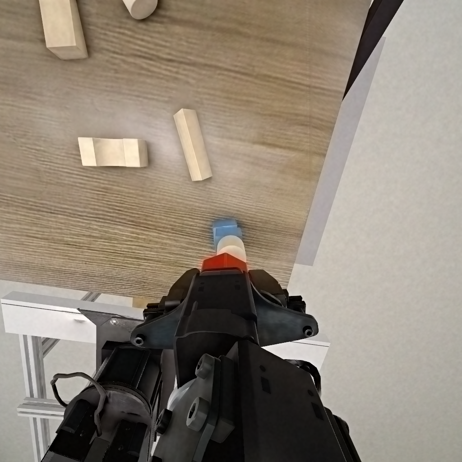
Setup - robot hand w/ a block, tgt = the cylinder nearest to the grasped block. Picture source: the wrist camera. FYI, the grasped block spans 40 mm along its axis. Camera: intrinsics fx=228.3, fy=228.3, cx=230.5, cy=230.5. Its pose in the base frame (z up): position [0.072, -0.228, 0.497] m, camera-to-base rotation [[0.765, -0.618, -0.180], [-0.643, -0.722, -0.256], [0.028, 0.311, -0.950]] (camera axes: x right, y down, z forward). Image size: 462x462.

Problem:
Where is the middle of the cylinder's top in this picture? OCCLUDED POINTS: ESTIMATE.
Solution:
[231, 259]

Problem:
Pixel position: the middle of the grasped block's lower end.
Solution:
[225, 272]

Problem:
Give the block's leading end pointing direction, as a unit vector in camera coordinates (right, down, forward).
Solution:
[-0.02, -0.32, 0.95]

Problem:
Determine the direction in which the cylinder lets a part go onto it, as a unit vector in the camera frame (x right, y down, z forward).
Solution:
[-0.03, -0.31, 0.95]

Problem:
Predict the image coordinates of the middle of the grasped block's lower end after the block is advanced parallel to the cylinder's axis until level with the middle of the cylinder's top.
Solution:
[225, 264]

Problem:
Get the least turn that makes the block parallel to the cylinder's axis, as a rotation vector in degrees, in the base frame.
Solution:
[0, 1, 0]

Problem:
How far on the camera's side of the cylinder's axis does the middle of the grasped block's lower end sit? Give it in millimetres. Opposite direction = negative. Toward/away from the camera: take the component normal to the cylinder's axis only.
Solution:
-4.5

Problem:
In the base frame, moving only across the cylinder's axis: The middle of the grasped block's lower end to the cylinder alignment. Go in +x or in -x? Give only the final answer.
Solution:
+x

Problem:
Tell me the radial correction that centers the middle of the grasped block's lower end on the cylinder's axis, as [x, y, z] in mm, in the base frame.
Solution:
[7.3, 0.1, 0.0]
